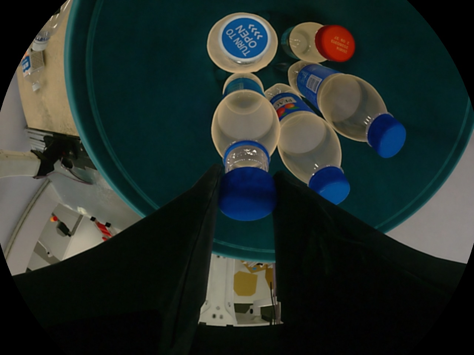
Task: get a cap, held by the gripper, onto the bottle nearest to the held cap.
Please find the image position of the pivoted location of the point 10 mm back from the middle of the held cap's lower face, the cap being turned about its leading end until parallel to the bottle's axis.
(247, 202)

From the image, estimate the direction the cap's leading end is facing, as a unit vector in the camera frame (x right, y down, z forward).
[0.00, -0.70, 0.72]

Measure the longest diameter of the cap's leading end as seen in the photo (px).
56 px

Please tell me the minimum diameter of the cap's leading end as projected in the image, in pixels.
38 px

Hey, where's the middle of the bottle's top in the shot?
(247, 174)

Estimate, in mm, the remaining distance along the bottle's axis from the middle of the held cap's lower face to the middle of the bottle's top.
12 mm

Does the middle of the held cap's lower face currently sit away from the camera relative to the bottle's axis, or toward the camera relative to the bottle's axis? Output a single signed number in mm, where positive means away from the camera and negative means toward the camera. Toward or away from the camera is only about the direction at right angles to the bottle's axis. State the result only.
-2

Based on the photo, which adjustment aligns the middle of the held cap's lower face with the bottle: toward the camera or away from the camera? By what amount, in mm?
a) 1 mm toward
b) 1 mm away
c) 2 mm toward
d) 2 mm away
d

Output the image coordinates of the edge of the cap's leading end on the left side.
(219, 188)

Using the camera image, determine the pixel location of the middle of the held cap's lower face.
(246, 187)

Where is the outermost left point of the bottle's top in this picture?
(226, 175)

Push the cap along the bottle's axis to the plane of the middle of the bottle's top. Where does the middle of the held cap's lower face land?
(246, 172)
